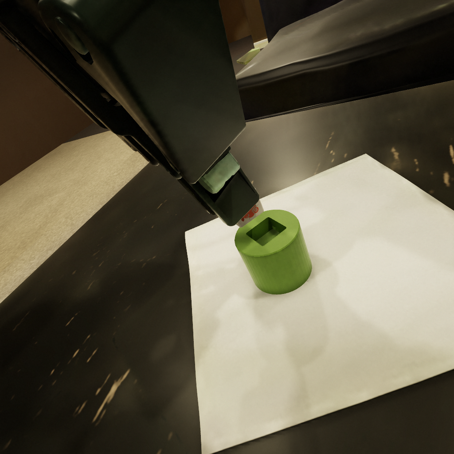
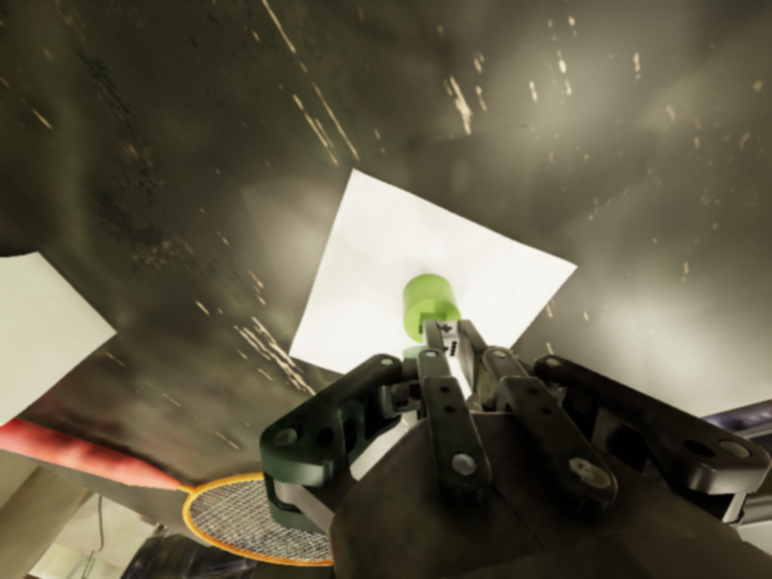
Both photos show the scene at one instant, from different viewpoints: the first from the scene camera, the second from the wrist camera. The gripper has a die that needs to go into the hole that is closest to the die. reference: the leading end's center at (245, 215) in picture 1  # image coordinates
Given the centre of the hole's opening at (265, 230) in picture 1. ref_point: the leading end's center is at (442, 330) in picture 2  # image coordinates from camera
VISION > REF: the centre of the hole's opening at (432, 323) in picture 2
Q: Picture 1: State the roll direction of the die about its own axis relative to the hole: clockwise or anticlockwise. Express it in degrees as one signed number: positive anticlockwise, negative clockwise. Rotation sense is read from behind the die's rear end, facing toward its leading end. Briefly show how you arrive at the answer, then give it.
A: Across its leading end, its midline runs from (233, 223) to (257, 206)
Matched to the hole, that would run from (233, 223) to (256, 206)
So it's rolled about 1° clockwise
Answer: -1

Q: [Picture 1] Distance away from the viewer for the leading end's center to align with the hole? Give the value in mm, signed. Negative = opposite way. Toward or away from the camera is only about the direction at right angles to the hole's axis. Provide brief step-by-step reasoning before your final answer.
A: Picture 1: leading end at (245, 215), hole at (265, 230)
Picture 2: leading end at (442, 330), hole at (432, 323)
Let g be the gap along the axis, d the offset away from picture 1's camera, and s the offset to the right in picture 1
s ≈ -6.8 mm
In picture 1 it looks 11.8 mm out along the axis: 0.78 g + 0.63 d + 0.02 s = 11.8
In picture 2 it looks 4.9 mm across the axis (right is positive): 0.82 d - 0.58 s = 4.9
Solving: g = 14.4 mm, d = 1.2 mm
Answer: -1.2

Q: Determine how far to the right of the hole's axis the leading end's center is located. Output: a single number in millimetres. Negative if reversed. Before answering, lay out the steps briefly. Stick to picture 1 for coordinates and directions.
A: Leading end at (245, 215), hole at (265, 230)
Gap along the axis ≈ 14.2 mm
Pushed straight in, it lands at (253, 234)
Its miss has a component of 12.2 px to the left
Scale that way ≈ 1.79 px/mm
Offset = 12.2 / 1.79 = 6.8 mm
Answer: -6.8

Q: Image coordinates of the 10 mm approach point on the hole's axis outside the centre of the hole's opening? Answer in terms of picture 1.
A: (260, 217)

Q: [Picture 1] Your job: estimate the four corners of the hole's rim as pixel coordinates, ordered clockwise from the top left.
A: (245, 233), (268, 216), (287, 227), (262, 246)

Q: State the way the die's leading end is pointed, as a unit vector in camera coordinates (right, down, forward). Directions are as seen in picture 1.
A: [0.38, 0.73, 0.57]

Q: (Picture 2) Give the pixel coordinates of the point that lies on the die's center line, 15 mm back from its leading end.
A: (446, 347)

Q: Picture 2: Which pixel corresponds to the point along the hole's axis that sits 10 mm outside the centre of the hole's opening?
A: (434, 333)

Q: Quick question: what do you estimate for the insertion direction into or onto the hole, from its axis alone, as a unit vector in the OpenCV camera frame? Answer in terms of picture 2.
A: [0.03, -0.52, 0.86]

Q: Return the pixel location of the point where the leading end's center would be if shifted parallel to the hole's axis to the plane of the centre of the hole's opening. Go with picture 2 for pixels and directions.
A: (439, 316)
